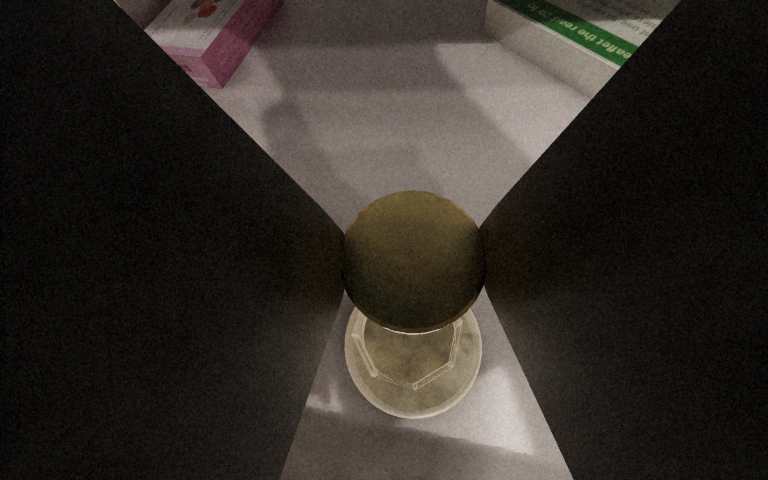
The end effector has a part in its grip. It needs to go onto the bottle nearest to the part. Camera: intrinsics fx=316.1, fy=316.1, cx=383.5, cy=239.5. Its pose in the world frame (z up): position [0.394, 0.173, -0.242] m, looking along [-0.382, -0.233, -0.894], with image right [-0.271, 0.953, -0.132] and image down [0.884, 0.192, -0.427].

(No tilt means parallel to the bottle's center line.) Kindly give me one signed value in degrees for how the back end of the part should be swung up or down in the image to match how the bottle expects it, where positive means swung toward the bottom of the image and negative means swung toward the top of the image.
-7°

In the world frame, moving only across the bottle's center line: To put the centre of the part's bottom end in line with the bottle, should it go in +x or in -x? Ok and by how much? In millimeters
+x, 16 mm

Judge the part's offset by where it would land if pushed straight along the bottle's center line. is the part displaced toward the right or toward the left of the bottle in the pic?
toward the right

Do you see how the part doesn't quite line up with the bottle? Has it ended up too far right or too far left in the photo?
It's ended up too far right.

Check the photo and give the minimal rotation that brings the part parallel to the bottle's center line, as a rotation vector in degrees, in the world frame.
[5, -6, 0]

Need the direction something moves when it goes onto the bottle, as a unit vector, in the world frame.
[0.00, 0.00, -1.00]

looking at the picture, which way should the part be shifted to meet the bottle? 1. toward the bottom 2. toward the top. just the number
1

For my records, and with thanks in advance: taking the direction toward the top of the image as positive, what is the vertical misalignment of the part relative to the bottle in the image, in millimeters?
+16 mm
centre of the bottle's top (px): [406, 328]
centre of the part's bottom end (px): [411, 265]
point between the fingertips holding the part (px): [407, 247]
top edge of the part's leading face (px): [409, 204]
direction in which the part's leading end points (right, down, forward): [0.08, 0.32, 0.94]
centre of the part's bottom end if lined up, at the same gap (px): [404, 322]
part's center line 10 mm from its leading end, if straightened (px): [409, 251]
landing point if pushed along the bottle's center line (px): [413, 275]
